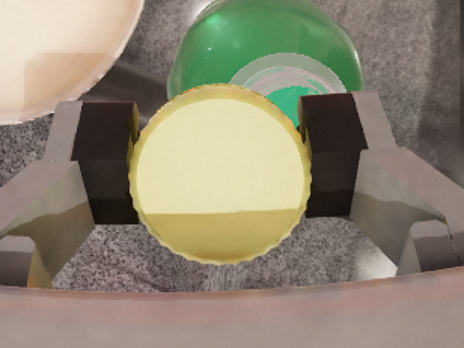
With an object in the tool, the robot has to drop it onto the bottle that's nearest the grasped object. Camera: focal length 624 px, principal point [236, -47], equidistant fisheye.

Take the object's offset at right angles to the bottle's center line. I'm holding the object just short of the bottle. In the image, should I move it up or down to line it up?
up
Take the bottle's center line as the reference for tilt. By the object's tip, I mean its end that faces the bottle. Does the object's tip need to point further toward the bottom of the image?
No
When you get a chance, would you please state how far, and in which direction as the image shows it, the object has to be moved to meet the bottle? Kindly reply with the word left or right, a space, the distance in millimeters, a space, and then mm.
right 16 mm
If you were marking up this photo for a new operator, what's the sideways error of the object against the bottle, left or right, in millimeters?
Left, 16 mm
